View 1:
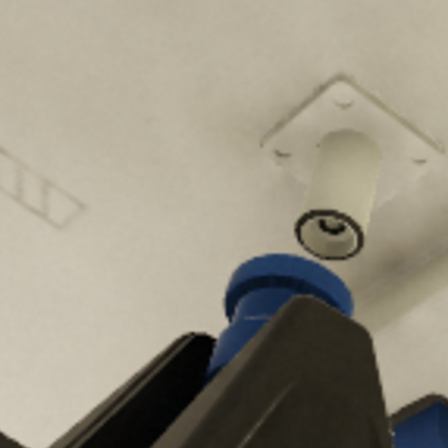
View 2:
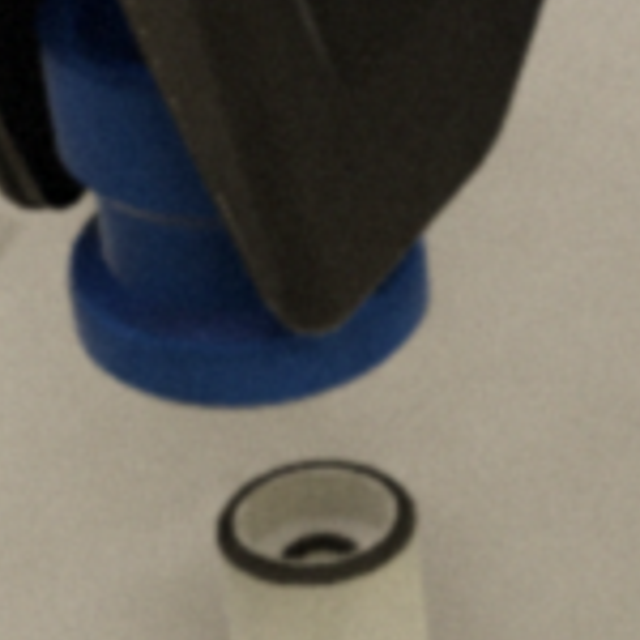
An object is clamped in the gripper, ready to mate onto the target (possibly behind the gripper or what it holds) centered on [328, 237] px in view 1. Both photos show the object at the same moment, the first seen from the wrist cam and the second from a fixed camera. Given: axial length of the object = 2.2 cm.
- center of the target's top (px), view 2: x=315, y=515
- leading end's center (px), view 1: x=291, y=295
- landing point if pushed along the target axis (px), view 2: x=274, y=483

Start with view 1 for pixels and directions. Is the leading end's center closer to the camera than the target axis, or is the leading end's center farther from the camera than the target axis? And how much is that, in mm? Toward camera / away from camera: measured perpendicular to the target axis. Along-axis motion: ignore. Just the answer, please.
1.7 mm farther

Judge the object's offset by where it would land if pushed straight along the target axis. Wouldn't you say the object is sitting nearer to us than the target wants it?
No
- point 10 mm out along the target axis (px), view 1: x=313, y=301
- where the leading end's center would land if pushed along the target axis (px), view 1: x=305, y=241
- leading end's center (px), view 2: x=252, y=312
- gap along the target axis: 8.6 mm

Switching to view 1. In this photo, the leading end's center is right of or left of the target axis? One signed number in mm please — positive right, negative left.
-2.6
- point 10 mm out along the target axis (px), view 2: x=291, y=315
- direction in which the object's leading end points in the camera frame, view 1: [0.22, -0.61, 0.76]

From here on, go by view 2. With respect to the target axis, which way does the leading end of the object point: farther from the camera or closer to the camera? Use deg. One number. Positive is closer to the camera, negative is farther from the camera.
-0.5

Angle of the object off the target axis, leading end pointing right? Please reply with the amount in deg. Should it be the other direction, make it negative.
-0.2
